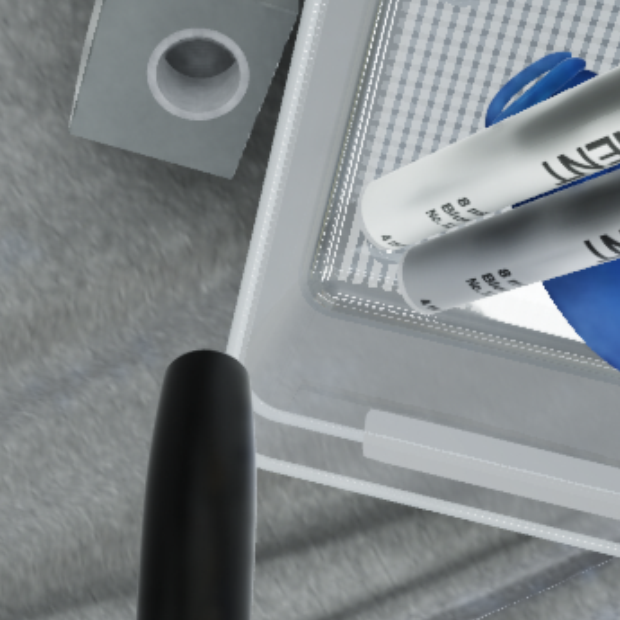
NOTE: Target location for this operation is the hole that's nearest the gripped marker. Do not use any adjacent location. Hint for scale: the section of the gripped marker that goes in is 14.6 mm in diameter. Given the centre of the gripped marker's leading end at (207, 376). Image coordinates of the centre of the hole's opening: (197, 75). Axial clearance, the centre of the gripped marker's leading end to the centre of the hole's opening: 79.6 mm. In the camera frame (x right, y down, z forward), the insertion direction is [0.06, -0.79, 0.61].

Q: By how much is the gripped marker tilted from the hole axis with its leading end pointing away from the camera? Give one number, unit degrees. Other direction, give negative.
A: 0
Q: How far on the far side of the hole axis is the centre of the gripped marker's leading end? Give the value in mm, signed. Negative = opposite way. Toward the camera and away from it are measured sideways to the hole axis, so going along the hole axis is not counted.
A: -1
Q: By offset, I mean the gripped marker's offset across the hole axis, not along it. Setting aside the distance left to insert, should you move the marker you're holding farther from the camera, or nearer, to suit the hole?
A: Farther
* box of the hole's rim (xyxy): [155, 36, 240, 112]
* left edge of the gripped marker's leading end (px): (163, 374)
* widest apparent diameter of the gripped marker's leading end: 88 px
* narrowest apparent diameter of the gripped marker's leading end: 62 px
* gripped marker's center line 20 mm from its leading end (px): (201, 479)
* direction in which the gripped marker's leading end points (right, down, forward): [0.06, -0.79, 0.61]
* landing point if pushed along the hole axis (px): (223, 73)
